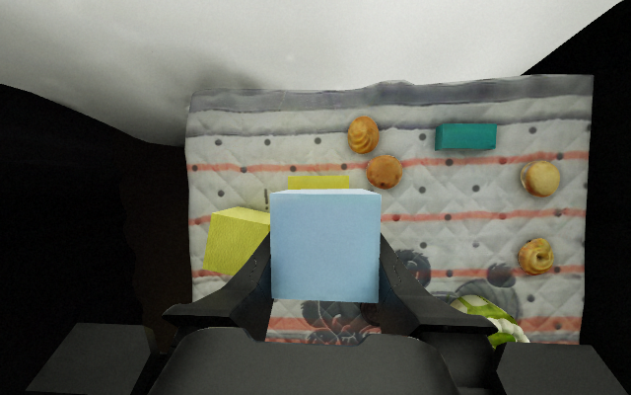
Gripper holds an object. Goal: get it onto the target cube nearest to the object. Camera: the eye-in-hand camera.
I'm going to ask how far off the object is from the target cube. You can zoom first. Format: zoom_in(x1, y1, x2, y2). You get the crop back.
zoom_in(250, 120, 410, 280)
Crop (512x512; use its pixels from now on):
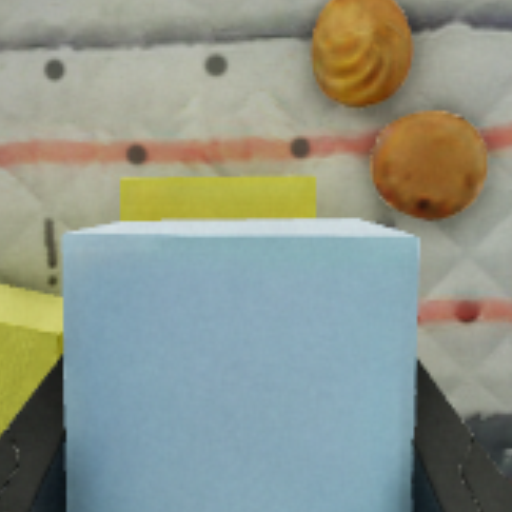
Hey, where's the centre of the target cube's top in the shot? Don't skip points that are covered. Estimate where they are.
(217, 273)
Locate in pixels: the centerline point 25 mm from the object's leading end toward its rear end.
(239, 360)
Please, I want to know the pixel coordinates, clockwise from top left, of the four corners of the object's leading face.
(121, 219), (359, 219), (356, 451), (125, 447)
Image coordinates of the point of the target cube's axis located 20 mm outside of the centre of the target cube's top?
(214, 280)
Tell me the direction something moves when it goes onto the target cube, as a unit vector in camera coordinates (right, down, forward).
[0.05, -0.06, 1.00]
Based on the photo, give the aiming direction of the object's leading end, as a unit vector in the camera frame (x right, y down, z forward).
[0.05, -0.08, 1.00]
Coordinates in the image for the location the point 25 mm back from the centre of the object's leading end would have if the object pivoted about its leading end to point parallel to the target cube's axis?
(239, 357)
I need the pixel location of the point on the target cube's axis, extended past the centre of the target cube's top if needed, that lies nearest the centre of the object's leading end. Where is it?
(212, 286)
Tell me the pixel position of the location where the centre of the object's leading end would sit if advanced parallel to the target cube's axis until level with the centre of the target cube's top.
(240, 315)
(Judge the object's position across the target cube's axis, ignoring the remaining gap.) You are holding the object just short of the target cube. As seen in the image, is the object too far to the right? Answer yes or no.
Yes
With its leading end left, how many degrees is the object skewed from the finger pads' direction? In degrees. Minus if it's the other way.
0
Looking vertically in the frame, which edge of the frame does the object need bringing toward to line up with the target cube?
The top edge
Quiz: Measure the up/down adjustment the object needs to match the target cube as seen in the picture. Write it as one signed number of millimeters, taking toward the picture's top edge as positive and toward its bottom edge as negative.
+13.1 mm
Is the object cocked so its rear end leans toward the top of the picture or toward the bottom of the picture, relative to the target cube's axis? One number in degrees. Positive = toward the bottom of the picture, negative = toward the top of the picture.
1
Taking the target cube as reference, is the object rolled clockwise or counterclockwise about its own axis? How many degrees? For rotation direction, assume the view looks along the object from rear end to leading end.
0 deg
